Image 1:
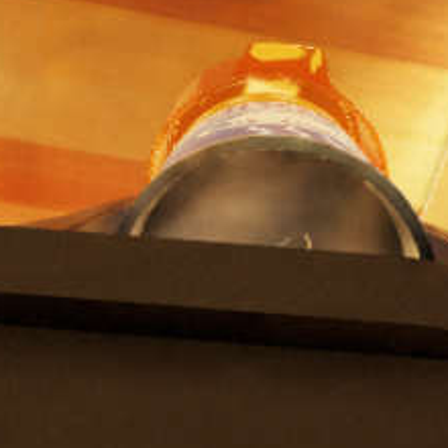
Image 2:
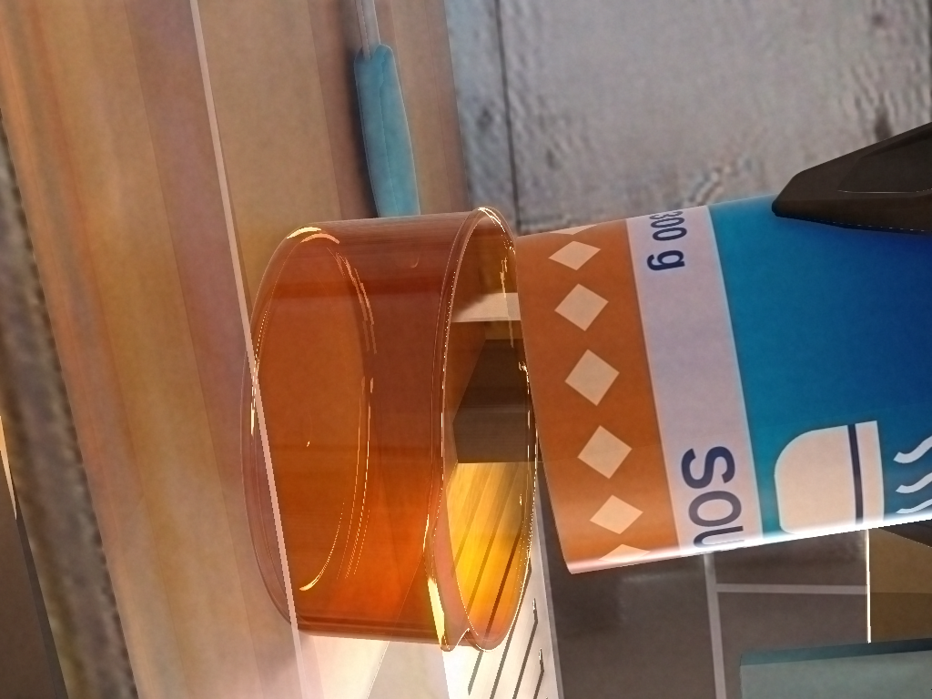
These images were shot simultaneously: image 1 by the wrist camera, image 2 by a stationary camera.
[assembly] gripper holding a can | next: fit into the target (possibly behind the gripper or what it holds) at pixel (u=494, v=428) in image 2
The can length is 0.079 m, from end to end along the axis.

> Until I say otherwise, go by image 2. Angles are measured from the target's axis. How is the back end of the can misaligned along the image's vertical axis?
Tilted up
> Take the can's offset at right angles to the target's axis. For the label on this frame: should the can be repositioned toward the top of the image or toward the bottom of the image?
Bottom
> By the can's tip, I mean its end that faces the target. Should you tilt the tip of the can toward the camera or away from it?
away
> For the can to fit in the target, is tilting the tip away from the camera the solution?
Yes
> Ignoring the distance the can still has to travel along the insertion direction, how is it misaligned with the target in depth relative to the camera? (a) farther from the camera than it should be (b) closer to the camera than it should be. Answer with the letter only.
a
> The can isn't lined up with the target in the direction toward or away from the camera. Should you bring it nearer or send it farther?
Nearer
